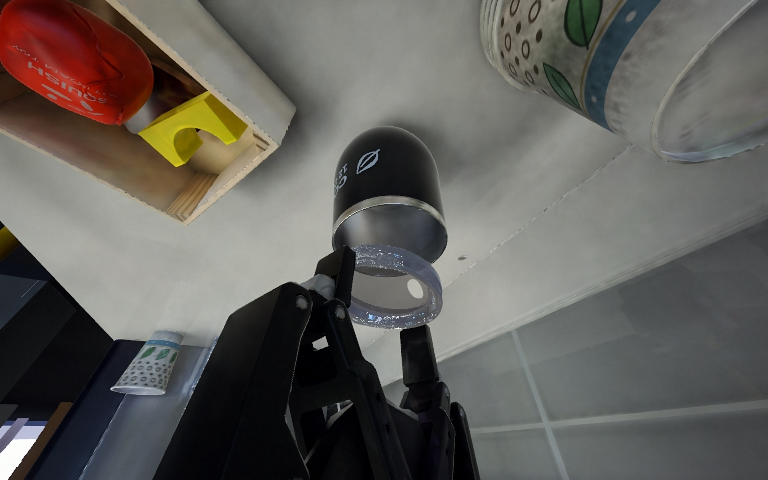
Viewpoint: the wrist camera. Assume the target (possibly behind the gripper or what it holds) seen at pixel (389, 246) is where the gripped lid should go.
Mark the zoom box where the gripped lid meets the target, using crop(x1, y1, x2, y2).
crop(240, 120, 490, 370)
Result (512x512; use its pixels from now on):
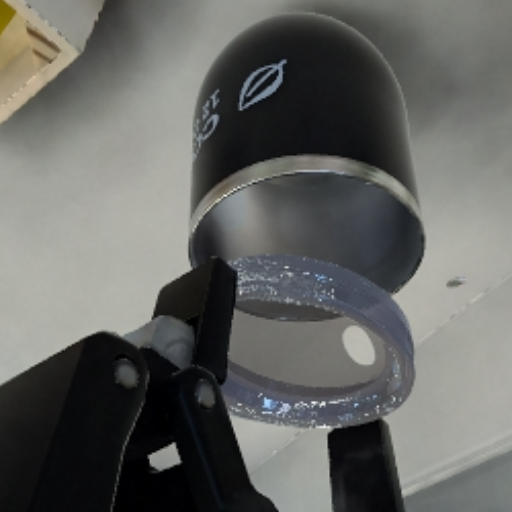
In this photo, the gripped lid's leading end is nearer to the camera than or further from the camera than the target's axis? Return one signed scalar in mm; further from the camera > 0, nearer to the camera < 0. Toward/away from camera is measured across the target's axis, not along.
+10.8
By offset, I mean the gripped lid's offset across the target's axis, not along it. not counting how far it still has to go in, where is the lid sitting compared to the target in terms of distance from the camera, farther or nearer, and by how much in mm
farther, 10.8 mm
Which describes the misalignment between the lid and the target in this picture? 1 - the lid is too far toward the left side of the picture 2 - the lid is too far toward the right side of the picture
1
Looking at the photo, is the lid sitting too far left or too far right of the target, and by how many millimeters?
Too far left, 4.7 mm
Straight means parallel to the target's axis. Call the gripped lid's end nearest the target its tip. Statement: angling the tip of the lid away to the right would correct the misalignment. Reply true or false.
false
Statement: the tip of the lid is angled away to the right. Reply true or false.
true
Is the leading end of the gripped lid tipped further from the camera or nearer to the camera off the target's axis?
Further
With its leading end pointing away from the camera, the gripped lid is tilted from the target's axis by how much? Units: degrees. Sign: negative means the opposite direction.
+4
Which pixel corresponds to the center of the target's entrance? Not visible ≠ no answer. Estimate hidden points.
(306, 259)
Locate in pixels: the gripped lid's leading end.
(295, 329)
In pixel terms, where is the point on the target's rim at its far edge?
(308, 320)
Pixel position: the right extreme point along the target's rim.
(420, 254)
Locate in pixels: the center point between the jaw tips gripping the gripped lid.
(288, 336)
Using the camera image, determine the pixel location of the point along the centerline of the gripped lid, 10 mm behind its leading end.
(290, 355)
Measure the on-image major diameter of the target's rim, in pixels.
229
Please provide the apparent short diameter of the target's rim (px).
144
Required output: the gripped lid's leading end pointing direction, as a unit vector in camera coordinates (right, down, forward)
[0.17, -0.71, 0.69]
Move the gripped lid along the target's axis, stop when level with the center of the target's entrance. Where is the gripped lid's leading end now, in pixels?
(294, 279)
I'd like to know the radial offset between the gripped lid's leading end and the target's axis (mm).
11.7
